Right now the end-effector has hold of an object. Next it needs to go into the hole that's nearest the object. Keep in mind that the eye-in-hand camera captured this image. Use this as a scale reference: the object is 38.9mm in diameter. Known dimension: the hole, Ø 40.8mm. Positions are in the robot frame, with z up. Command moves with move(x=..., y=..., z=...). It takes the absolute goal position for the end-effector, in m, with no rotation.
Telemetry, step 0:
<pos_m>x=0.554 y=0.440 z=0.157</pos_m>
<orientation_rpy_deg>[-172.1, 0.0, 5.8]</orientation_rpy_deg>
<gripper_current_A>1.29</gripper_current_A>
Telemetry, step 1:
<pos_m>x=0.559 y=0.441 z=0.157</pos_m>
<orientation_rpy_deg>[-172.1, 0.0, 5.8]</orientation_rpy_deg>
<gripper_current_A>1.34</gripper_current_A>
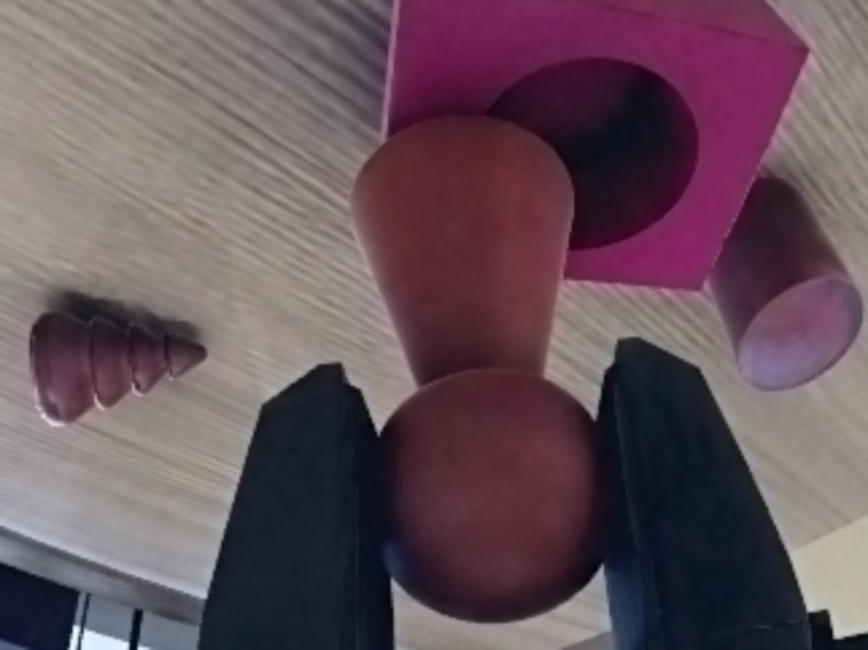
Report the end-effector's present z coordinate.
0.157

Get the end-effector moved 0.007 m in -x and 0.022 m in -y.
move(x=0.552, y=0.419, z=0.157)

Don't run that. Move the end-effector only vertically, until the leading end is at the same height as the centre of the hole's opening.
move(x=0.559, y=0.441, z=0.154)

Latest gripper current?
1.34 A
